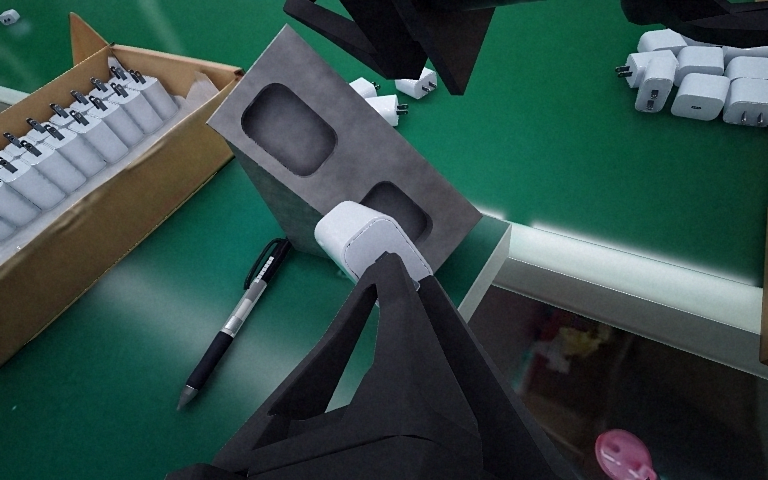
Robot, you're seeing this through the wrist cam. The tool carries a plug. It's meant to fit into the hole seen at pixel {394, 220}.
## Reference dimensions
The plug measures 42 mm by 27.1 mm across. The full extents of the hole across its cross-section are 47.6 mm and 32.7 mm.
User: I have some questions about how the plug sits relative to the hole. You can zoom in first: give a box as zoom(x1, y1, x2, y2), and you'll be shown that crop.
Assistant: zoom(160, 80, 450, 370)
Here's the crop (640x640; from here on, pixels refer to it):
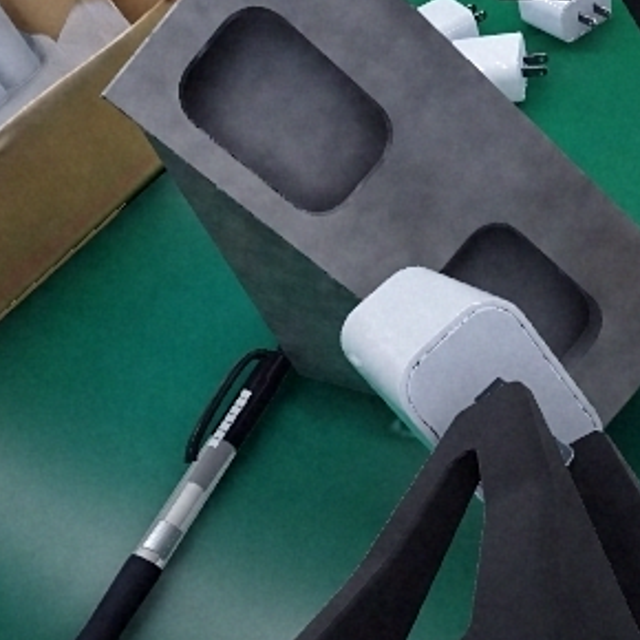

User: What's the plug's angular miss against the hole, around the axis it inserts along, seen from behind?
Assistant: 11 degrees clockwise

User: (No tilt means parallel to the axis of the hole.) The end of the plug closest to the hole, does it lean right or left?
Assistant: It leans left.

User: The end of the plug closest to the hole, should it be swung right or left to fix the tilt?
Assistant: It should be swung right.

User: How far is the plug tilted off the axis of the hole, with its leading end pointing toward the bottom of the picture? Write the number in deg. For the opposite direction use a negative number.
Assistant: 1

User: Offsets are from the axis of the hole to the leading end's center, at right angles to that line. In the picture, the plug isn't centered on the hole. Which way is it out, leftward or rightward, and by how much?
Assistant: Leftward, 30.5 mm

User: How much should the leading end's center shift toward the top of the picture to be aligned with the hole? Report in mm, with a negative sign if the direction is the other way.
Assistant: 2.6

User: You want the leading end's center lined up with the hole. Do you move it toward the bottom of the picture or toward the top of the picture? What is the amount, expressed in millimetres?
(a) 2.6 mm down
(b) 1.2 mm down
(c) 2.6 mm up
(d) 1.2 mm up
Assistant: c

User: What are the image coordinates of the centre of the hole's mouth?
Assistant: [517, 311]

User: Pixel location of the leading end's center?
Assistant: [429, 360]

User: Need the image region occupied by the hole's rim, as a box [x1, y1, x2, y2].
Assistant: [413, 207, 615, 406]

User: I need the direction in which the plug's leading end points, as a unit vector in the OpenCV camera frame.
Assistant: [-0.40, -0.22, 0.89]

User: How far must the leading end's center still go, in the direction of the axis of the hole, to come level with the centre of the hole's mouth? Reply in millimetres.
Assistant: 34.0 mm

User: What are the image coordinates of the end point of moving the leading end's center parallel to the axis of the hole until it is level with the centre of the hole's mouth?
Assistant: [406, 326]

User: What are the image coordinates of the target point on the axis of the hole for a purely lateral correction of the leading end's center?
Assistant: [558, 340]

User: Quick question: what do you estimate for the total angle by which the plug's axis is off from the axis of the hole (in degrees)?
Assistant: 9°
